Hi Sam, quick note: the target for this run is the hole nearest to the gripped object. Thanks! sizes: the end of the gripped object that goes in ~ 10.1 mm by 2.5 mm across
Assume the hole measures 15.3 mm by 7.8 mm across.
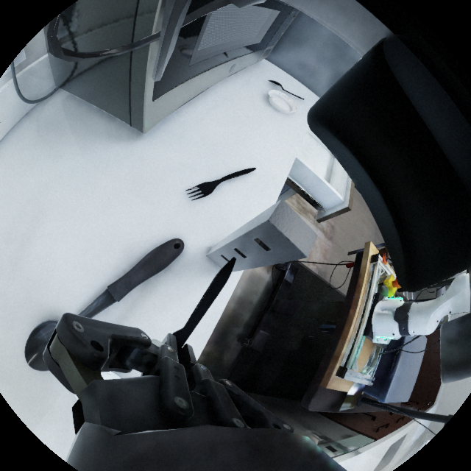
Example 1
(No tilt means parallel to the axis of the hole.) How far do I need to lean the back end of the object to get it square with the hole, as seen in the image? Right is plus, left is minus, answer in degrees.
-3.0°

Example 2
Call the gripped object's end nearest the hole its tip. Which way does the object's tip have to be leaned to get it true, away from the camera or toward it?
Toward

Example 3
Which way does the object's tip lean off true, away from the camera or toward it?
Away

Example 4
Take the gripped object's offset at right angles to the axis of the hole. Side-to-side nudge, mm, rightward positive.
2 mm

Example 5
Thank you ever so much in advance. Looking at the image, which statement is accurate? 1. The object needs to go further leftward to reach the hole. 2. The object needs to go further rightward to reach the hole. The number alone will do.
2
